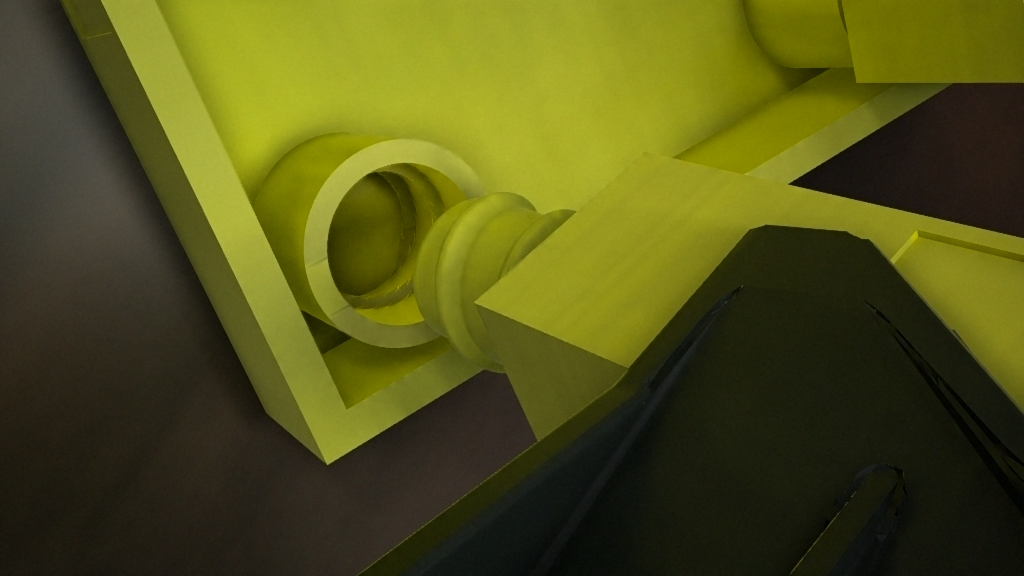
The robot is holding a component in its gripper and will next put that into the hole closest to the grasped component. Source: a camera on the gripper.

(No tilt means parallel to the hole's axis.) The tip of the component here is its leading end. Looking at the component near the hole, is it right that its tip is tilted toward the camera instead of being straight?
Yes
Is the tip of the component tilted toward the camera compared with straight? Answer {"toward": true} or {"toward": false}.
{"toward": true}
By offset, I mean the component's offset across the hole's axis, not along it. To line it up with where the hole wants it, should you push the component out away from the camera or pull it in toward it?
Pull in
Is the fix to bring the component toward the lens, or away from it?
Toward the lens, 2.8 mm.
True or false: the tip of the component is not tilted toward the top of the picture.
False
